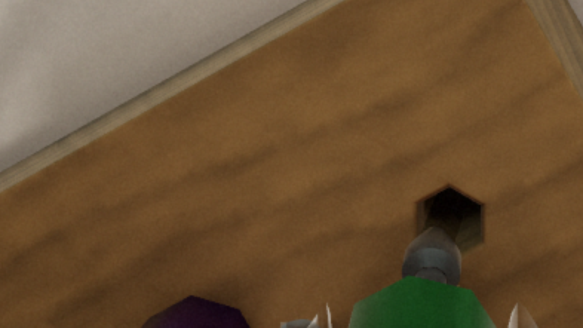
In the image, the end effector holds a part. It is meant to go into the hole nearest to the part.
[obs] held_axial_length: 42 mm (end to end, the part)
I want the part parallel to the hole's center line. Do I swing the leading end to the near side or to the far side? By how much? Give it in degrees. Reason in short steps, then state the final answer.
Leading end at (435,234)
10 mm back along its center line: (427,300)
If it were straight, that would be at (418,279)
The difference has a component of 17.4 px to the far side
At about 12.6 px/mm, that's 17.4 / 12.6 = 1.4 mm
Its tail end leans asin(1.4 / 10) = 8° that way, so its leading end points to the near side
Answer: Far side, 8 degrees

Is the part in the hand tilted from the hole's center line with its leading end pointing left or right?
Left

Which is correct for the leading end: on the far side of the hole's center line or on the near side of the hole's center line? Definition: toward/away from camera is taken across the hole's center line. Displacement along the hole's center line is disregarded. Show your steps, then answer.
Leading end at (435,234), hole at (449,223)
Gap along the axis ≈ 11.0 mm
Pushed straight in, it lands at (451,192)
Its miss has a component of 30.4 px to the near side
Scale that way ≈ 10.82 px/mm
Offset = 30.4 / 10.82 = 2.8 mm
Answer: Near side

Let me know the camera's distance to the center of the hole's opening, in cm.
14.4 cm

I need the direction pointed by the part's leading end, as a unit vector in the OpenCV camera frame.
[0.00, -0.30, 0.95]

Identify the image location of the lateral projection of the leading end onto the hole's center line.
(433,268)
